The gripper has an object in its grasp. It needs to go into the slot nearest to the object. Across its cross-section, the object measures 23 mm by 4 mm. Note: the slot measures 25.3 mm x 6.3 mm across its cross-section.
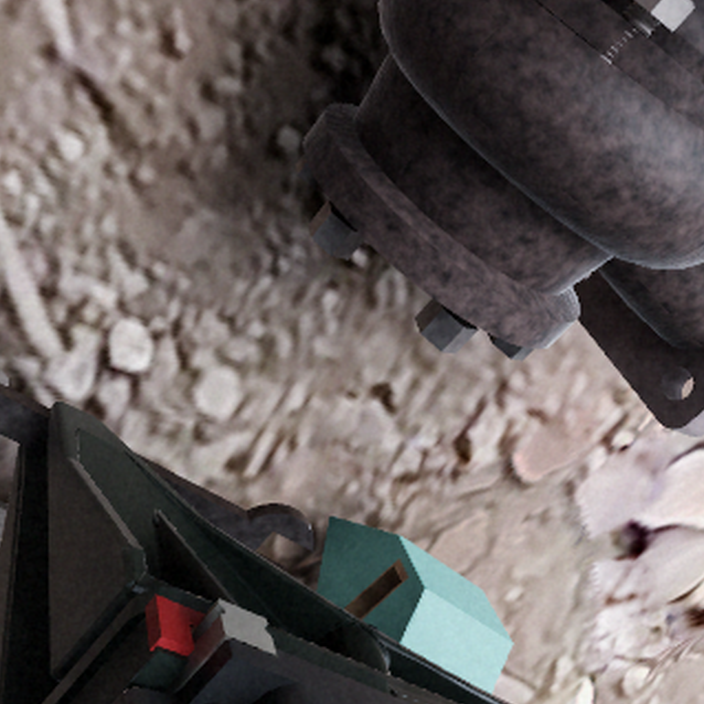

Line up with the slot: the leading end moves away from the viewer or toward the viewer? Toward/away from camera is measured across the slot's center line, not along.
Away

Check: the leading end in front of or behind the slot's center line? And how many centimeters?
In front, 0.58 cm

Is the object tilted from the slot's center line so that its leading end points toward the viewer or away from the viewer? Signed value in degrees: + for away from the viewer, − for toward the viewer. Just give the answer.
-6

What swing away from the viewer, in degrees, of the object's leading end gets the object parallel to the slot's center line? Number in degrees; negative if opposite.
6

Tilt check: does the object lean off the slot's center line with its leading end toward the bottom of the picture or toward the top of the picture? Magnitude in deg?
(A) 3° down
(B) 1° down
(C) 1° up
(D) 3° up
D

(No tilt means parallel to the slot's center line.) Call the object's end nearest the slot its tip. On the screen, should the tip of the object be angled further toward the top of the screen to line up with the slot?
No

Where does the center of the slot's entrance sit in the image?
(366, 601)

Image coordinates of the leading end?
(298, 559)

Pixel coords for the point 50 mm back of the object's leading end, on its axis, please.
(141, 479)

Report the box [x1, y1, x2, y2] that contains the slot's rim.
[332, 565, 401, 638]

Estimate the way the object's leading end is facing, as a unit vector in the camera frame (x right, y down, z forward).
[0.75, 0.51, 0.42]

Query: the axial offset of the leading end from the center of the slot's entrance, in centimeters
3.44 cm

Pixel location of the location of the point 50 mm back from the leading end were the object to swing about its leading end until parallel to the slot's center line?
(155, 475)

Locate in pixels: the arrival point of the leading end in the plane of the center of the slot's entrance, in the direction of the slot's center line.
(380, 606)
